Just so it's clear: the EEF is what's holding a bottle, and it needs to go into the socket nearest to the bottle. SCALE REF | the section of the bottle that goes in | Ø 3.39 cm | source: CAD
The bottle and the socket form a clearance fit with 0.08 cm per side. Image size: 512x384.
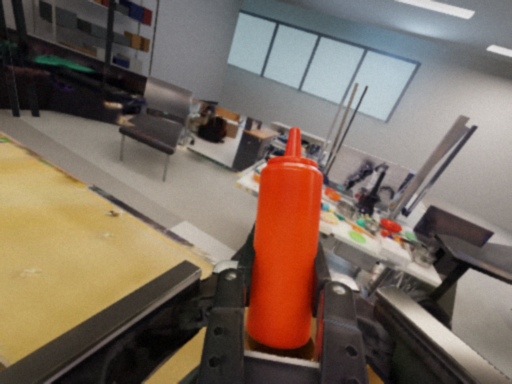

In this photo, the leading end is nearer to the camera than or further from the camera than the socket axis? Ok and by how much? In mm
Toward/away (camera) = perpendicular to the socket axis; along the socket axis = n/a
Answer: further, 0.1 mm
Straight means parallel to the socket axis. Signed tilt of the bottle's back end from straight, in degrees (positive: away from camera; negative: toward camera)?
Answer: +10°
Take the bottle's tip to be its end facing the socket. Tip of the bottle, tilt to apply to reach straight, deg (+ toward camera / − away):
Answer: -10°
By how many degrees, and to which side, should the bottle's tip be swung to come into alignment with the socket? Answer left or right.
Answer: 2 degrees, left
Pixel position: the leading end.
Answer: (277, 332)
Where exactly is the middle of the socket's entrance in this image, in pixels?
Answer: (280, 340)
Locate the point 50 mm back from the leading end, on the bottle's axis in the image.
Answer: (285, 237)
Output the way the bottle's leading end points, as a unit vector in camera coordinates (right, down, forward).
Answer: [-0.10, 0.99, -0.09]
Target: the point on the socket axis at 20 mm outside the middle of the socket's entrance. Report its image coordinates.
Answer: (284, 304)
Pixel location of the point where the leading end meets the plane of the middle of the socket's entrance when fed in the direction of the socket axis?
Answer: (276, 339)
